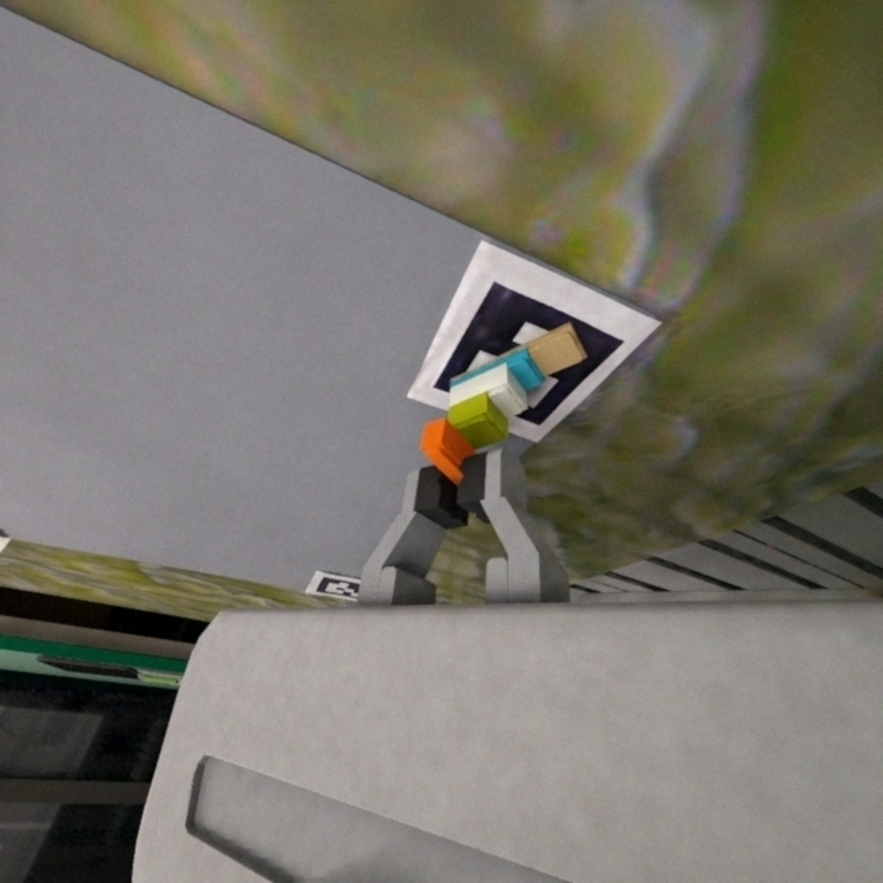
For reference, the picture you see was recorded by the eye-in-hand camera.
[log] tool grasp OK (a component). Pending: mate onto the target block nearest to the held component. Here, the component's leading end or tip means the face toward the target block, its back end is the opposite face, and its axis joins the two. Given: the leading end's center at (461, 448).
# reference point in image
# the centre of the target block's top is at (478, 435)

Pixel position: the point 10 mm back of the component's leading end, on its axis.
(457, 473)

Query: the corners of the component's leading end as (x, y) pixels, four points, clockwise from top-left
(425, 423), (445, 417), (493, 470), (474, 474)

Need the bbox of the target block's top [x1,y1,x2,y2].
[451, 418, 505, 452]

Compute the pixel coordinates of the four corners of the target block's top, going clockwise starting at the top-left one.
(451, 431), (486, 418), (505, 440), (472, 452)

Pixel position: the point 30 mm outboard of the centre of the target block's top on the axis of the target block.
(478, 513)

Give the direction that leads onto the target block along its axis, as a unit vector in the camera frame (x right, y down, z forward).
[0.06, -0.79, 0.61]

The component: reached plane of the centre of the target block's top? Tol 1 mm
no

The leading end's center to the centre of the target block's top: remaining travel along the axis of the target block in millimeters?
7.1 mm

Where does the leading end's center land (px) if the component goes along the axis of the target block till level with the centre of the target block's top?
(462, 432)

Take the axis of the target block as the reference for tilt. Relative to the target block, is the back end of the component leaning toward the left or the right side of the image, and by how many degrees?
Toward the left side, 5 degrees

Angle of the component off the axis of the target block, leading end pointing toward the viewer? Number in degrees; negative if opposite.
1

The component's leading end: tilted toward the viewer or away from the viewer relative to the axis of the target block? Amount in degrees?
toward, 1°

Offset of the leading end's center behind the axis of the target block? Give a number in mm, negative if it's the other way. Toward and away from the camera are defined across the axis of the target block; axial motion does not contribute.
-1.8

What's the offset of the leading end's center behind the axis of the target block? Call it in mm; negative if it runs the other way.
-1.8

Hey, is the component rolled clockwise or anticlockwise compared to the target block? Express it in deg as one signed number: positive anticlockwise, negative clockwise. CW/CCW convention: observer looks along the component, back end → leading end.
-2

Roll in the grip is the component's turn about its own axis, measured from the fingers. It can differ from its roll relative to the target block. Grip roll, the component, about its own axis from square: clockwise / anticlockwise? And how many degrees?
0°

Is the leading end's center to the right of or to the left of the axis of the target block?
left
